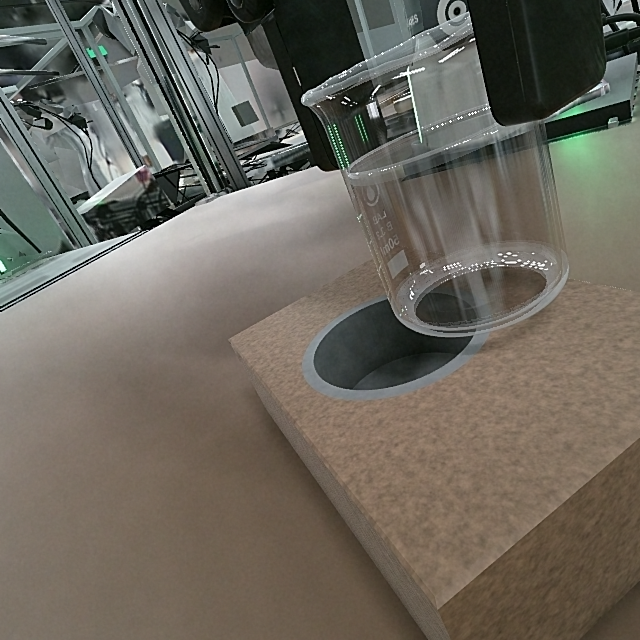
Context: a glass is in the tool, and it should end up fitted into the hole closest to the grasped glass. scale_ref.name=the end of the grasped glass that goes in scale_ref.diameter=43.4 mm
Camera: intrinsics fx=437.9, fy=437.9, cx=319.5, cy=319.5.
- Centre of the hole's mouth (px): x=390, y=335
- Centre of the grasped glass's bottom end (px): x=477, y=297
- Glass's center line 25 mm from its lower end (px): x=452, y=207
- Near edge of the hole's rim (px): x=396, y=385
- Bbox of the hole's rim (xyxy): [313, 292, 477, 389]
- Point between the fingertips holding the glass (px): x=432, y=147
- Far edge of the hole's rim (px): x=386, y=299
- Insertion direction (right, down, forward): [0.36, 0.83, 0.42]
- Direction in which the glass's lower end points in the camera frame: [0.38, 0.83, 0.40]
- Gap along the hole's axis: 4.9 mm
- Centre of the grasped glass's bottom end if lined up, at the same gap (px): x=385, y=321
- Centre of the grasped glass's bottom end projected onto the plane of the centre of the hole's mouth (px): x=481, y=313
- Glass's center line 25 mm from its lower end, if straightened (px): x=455, y=207

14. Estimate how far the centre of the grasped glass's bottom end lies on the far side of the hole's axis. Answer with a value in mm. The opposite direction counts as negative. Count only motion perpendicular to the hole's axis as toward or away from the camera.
-1.6

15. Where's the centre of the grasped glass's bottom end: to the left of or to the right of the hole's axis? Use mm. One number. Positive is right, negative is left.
24.9

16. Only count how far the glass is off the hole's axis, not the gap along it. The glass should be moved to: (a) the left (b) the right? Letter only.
a

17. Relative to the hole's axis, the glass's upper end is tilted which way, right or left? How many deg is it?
Left, 2°

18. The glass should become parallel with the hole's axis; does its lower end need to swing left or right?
Left
